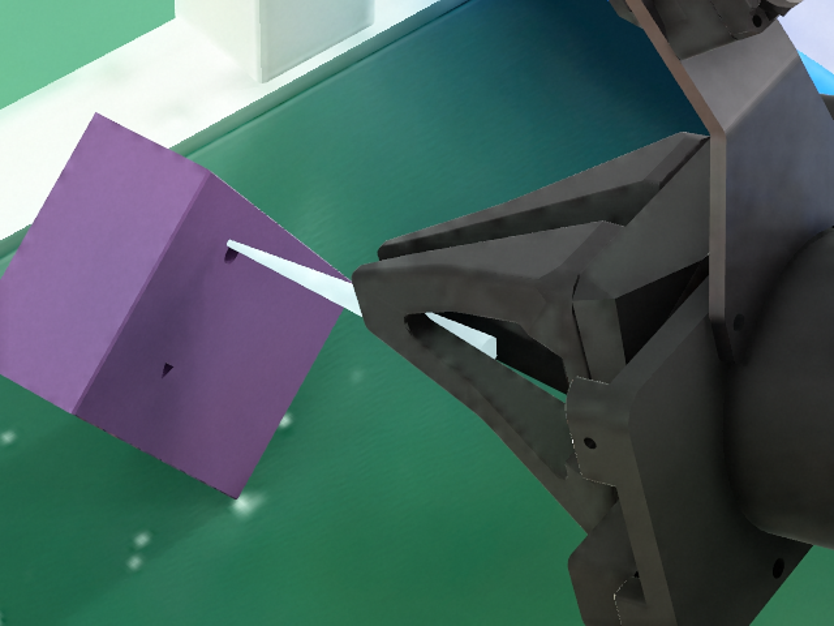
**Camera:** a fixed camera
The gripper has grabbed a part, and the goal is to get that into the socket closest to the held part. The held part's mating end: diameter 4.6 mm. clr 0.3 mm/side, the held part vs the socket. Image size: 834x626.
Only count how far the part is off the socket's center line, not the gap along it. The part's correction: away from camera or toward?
Away from the camera.
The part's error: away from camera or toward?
Toward the camera.
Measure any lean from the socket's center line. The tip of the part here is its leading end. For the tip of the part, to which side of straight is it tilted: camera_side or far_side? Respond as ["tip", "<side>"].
["tip", "far_side"]
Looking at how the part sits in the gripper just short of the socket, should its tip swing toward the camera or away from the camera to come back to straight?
Its tip should swing 3° toward the camera.
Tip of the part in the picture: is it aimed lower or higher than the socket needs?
lower
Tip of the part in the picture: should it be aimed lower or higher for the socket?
higher
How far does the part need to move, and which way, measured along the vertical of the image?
2 mm toward the bottom
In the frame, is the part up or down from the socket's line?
It's up from the line in the frame.
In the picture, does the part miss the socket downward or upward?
It misses upward in the picture.
